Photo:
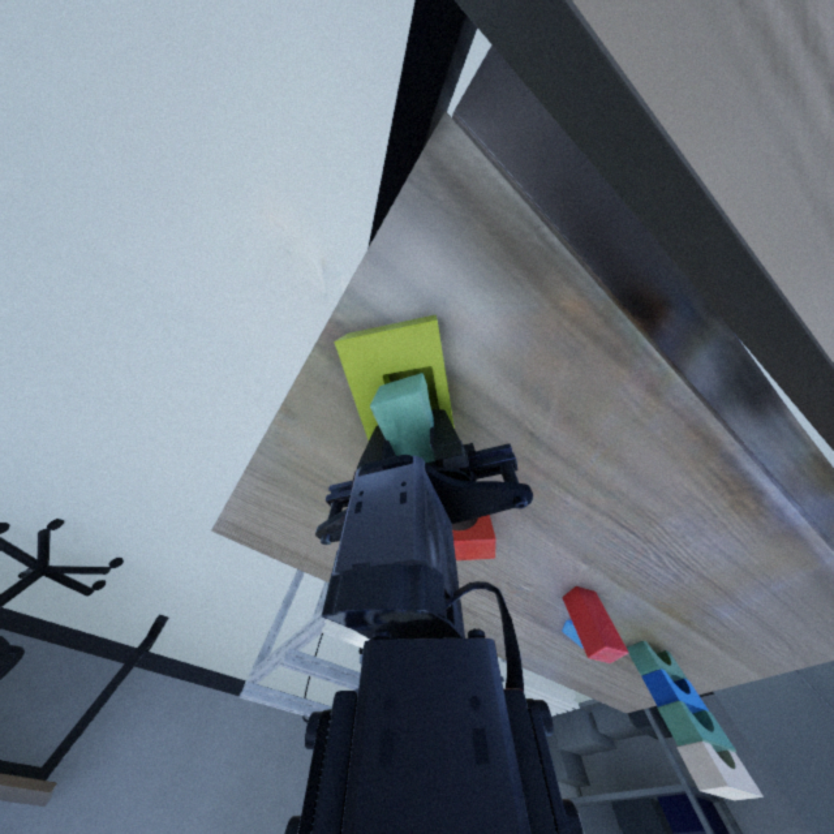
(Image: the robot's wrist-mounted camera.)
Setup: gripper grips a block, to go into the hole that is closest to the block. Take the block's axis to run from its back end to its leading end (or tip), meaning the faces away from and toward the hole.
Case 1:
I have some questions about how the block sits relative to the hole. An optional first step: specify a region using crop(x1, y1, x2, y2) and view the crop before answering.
crop(290, 350, 470, 530)
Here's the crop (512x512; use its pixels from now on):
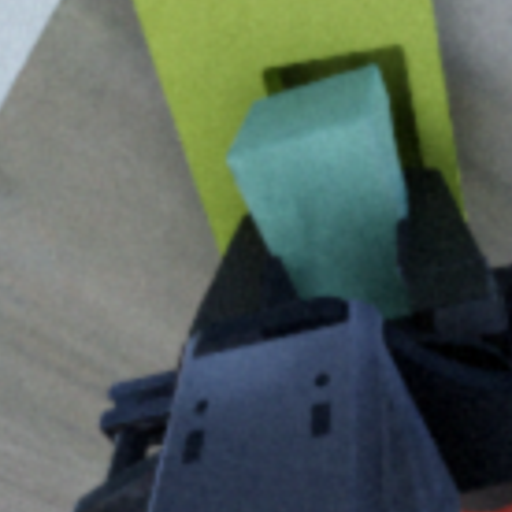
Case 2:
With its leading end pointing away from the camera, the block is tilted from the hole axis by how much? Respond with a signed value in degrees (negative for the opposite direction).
-1
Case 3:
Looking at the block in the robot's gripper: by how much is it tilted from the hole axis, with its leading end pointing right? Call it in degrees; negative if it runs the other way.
1
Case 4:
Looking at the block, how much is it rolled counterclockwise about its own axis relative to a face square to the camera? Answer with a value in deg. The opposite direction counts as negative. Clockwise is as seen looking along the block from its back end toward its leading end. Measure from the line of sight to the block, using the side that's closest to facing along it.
25
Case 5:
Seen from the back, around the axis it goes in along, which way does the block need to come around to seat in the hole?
Clockwise
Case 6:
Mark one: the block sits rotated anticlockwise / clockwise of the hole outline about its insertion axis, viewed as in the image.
anticlockwise
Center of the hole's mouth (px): (359, 184)
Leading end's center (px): (359, 197)
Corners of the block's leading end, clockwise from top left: (252, 99), (376, 60), (453, 284), (345, 310)
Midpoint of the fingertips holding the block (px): (358, 216)
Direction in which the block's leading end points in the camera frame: [0.06, -0.48, 0.87]
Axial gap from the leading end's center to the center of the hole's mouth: 2.6 mm
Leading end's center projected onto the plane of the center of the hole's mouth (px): (360, 192)
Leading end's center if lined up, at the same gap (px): (358, 190)
